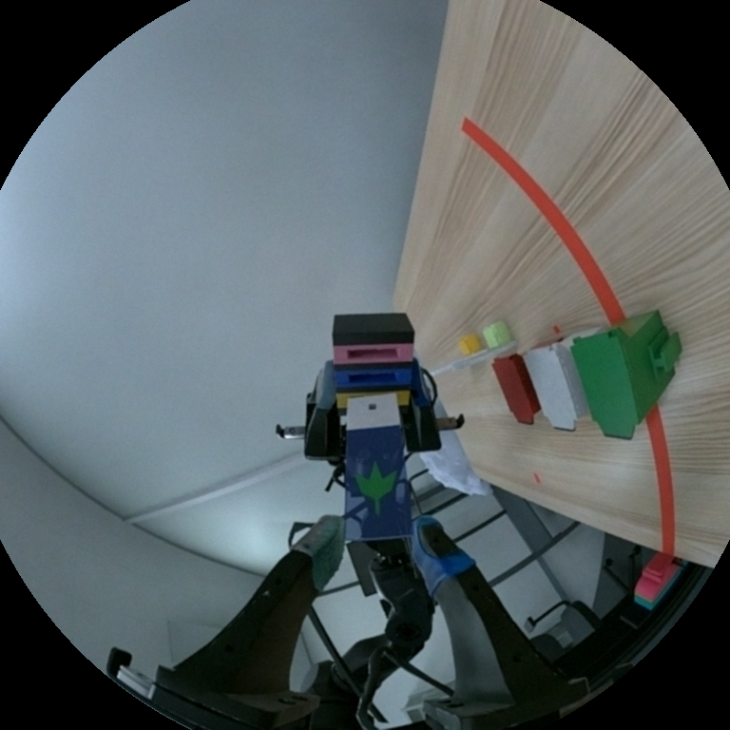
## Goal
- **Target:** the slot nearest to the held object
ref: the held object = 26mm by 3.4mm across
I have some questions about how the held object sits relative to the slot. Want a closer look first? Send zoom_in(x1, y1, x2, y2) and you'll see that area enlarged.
zoom_in(240, 270, 510, 540)
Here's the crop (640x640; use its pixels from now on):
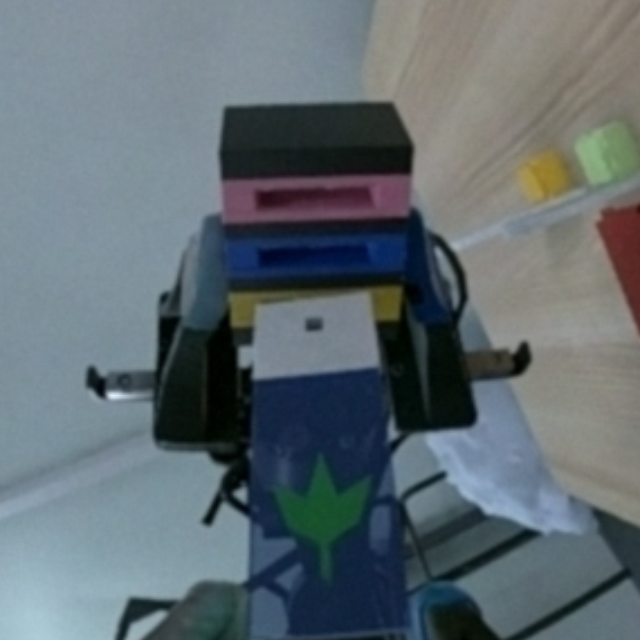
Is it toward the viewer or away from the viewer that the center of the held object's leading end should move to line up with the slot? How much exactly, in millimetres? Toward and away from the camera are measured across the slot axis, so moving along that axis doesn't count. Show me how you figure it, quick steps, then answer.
Leading end at (313, 302), slot at (317, 255)
Gap along the axis ≈ 14.5 mm
Pushed straight in, it lands at (309, 265)
Its miss has a component of 8.8 px away from the viewer
Scale that way ≈ 3.35 px/mm
Offset = 8.8 / 3.35 = 2.6 mm
Final answer: Toward, 2.6 mm
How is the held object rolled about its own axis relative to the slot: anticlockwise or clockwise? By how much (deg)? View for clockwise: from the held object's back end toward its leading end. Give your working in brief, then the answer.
Across its leading end, its midline runs from (257, 308) to (370, 296)
Matched to the slot, that would run from (256, 303) to (370, 301)
So it's rolled about 8° anticlockwise
Final answer: Anticlockwise, 8°
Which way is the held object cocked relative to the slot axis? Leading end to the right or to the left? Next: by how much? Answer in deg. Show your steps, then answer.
Leading end at (313, 302)
50 mm back along its center line: (323, 498)
If it were straight, that would be at (333, 484)
The difference has a component of 11.7 px to the left
At about 5.76 px/mm, that's 11.7 / 5.76 = 2.0 mm
Its back end leans asin(2.0 / 50) = 2° that way, so its leading end points to the right
Final answer: Right, 2°
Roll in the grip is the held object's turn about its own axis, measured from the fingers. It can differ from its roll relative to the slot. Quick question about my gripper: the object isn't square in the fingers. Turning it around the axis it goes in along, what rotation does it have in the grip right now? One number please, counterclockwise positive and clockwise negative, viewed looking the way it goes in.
6°
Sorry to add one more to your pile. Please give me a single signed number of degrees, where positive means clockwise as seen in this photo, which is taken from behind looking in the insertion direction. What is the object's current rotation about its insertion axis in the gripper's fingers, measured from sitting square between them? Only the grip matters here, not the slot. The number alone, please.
-6
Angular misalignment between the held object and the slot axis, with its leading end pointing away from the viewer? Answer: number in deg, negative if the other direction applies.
-5
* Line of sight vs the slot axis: 35°
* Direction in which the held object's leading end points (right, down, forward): [-0.02, -0.61, 0.79]
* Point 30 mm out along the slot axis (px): (327, 338)
